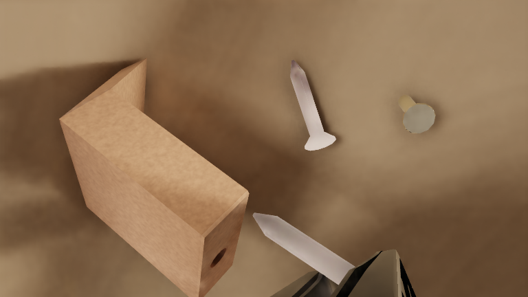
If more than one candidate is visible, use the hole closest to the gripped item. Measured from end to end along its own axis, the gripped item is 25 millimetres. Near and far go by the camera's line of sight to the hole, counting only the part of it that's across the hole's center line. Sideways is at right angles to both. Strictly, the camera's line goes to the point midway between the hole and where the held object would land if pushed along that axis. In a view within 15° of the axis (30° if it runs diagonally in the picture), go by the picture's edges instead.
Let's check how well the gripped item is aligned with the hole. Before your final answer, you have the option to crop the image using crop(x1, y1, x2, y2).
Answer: crop(190, 67, 420, 297)
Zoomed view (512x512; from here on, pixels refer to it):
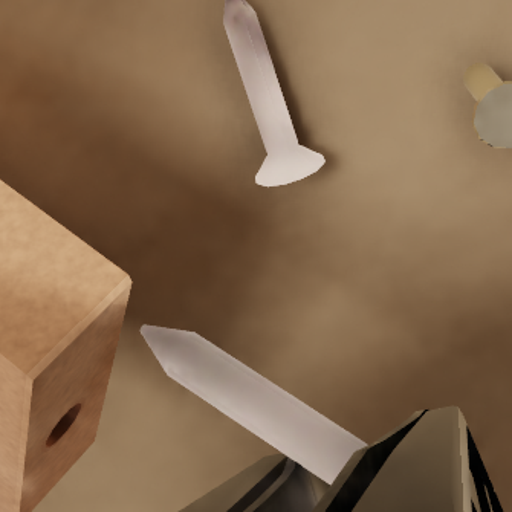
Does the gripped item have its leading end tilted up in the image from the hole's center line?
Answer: No
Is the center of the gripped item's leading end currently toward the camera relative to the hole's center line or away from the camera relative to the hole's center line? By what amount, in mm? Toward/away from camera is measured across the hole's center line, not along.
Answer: Toward, 8.7 mm
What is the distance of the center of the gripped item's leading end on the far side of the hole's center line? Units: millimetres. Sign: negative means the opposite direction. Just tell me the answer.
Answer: -8.7
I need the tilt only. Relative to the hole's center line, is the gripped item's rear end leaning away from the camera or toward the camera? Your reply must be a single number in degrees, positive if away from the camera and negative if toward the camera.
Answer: -4
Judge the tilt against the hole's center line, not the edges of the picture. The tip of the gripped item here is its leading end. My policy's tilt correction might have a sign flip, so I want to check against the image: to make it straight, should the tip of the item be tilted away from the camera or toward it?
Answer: The tip should be tilted toward the camera.
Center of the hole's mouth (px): (63,425)
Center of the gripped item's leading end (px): (142,327)
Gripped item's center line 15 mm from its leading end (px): (291,426)
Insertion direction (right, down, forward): [-0.79, -0.55, 0.29]
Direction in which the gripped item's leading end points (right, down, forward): [-0.81, -0.48, 0.34]
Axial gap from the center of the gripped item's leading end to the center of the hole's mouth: 2.3 mm
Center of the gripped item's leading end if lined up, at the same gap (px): (82,440)
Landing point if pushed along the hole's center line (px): (121,312)
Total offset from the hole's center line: 14.0 mm
